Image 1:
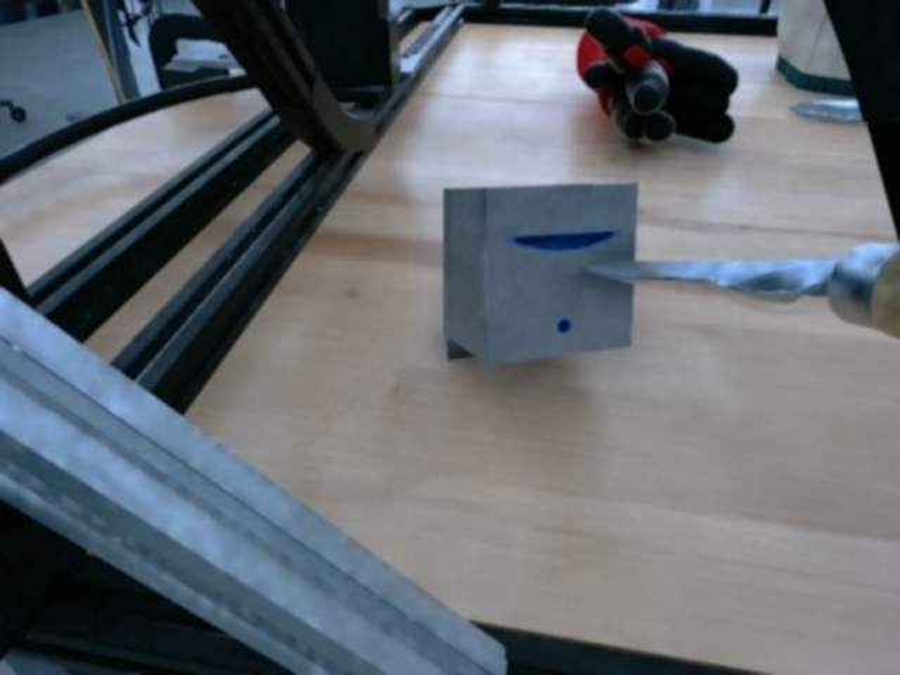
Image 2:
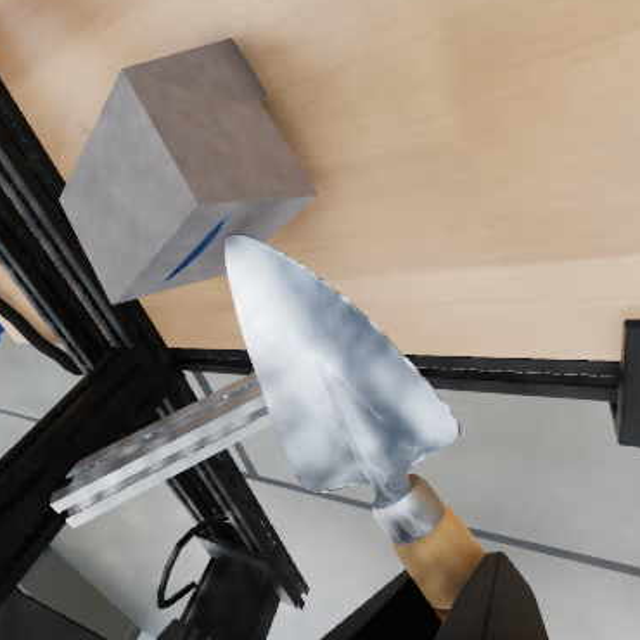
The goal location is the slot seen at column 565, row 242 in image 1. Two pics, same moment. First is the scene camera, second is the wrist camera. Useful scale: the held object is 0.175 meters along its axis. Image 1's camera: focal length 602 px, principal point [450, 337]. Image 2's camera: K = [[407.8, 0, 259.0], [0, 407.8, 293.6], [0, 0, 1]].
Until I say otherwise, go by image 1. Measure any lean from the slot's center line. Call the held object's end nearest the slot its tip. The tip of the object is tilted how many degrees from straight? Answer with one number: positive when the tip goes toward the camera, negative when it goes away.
+6.5°

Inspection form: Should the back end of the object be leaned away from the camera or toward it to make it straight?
The back end should be leaned 6.5° toward the camera.

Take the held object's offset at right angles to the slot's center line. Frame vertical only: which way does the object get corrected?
Toward the top

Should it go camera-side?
Yes.
